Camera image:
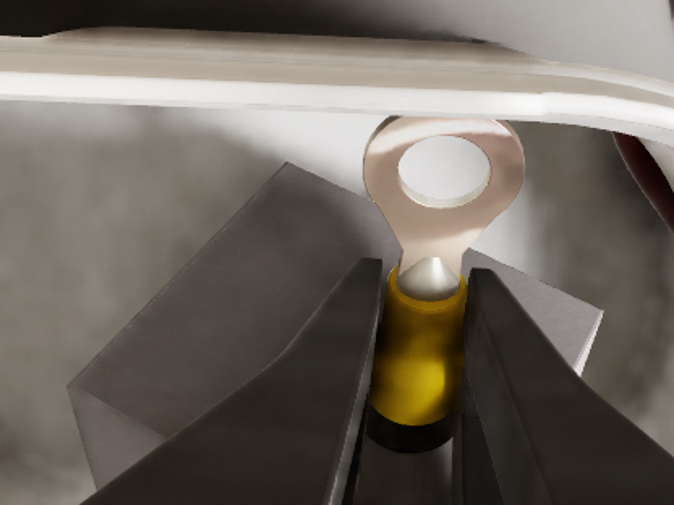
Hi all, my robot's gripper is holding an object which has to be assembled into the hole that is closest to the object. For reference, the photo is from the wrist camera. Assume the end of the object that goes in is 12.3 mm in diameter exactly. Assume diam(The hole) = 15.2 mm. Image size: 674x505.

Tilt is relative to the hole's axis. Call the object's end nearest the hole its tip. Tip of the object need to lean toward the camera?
No
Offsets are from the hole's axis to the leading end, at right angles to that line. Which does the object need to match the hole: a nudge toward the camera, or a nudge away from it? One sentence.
It needs a nudge away from the camera.
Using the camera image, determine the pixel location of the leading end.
(412, 386)
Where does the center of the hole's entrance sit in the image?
(410, 401)
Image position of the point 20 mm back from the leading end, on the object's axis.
(428, 276)
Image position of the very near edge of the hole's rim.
(402, 453)
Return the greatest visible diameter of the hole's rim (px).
112
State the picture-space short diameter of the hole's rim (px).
100
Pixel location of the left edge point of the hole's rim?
(354, 393)
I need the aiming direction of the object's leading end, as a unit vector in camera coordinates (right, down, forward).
[-0.14, 0.80, 0.58]
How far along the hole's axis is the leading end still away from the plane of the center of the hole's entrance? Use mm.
7.8 mm
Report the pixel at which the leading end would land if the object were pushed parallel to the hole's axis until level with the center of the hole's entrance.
(408, 418)
